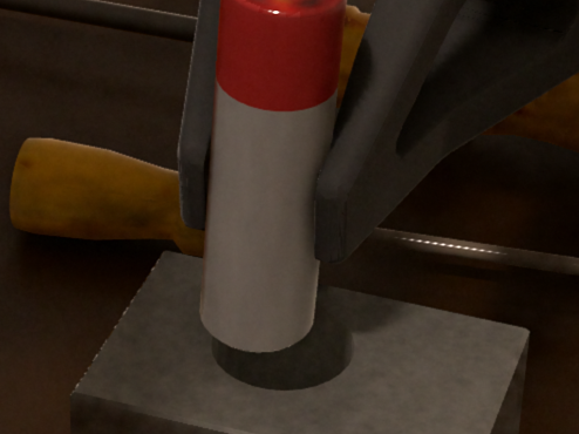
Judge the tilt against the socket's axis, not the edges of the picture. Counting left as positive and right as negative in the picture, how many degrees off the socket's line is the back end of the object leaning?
-3°
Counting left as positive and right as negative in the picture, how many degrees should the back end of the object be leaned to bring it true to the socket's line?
3°
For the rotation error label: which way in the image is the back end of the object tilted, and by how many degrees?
Right, 3°
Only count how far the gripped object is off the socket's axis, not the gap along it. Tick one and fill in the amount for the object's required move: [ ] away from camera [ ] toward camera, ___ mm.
Away from camera, 2 mm
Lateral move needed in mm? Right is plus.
3 mm
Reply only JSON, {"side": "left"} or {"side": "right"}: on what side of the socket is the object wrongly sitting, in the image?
{"side": "left"}
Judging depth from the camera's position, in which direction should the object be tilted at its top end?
Away from the camera's position
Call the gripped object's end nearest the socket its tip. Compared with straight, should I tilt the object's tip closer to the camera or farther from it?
Closer to the camera.
